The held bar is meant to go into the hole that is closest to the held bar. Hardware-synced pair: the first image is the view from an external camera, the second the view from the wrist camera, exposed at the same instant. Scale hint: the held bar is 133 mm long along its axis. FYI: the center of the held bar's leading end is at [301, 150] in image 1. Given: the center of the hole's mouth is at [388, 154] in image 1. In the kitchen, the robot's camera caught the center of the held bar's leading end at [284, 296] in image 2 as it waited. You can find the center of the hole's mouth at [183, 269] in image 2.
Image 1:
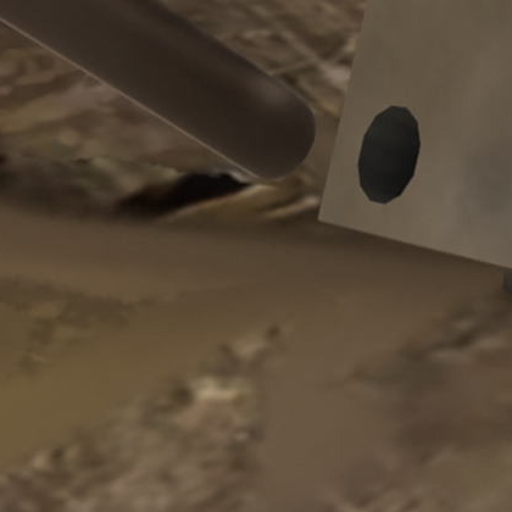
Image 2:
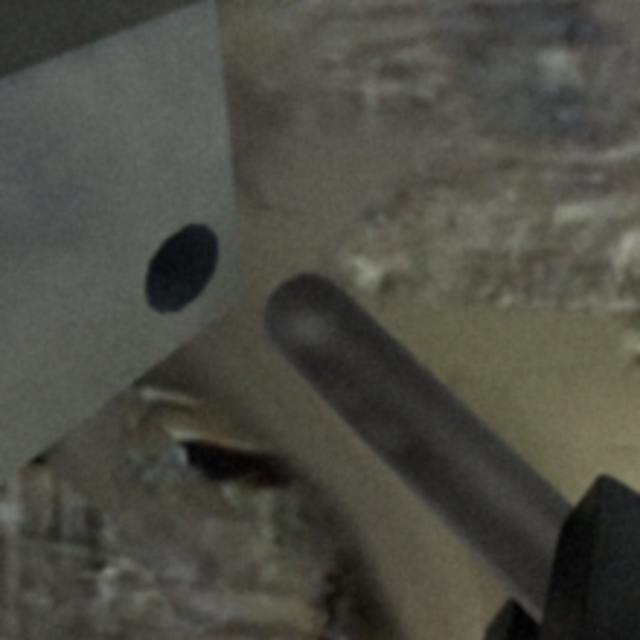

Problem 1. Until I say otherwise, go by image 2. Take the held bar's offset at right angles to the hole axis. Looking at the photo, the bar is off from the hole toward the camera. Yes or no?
No
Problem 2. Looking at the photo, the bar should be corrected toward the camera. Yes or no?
Yes
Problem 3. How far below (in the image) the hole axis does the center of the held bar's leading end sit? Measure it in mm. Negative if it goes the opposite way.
-3.1
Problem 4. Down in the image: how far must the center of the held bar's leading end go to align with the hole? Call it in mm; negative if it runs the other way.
3.1
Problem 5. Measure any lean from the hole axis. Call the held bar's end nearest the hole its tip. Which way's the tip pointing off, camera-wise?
Away from the camera.
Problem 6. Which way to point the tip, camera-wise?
Toward the camera.
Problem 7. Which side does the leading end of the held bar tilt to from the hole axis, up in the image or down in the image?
up
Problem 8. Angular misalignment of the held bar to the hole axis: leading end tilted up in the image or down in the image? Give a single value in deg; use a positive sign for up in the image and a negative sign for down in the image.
14
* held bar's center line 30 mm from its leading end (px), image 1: [111, 33]
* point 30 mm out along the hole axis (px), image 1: [210, 101]
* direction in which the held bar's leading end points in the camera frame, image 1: [0.68, 0.33, 0.66]
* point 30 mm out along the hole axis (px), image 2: [357, 360]
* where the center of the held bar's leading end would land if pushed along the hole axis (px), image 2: [197, 251]
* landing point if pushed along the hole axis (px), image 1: [389, 175]
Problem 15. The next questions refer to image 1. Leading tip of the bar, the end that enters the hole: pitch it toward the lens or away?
Away
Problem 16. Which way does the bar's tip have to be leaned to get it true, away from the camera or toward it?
Away
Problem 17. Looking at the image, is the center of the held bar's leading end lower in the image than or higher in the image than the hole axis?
lower
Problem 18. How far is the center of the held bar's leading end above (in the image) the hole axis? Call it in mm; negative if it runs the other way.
-2.8
